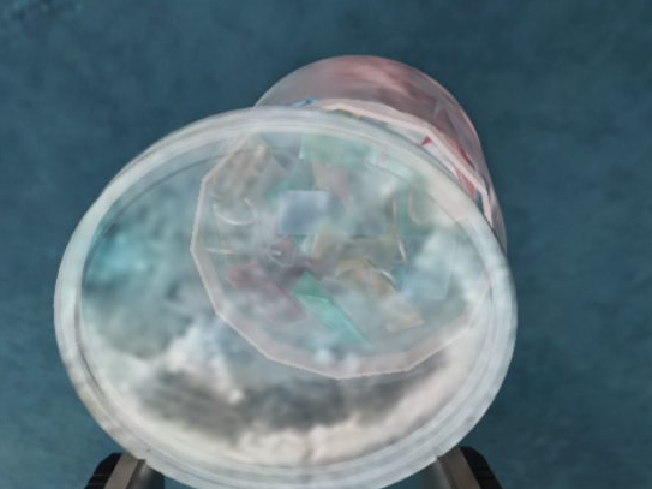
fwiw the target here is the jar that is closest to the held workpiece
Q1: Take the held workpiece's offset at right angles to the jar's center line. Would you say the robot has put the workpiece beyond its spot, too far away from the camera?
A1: No
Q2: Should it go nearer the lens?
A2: No
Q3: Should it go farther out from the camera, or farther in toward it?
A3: Farther out from the camera, 4.6 mm.
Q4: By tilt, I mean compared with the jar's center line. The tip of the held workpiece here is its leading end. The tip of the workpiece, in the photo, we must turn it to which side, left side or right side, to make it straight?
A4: right
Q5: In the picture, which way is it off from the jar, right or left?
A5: left
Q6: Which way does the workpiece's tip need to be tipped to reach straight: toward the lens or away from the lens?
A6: Toward the lens, by 2°.
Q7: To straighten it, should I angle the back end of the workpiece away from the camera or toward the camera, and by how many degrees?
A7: Away from the camera, 2 degrees
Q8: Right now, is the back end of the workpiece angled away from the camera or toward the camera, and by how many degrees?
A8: Toward the camera, 2 degrees
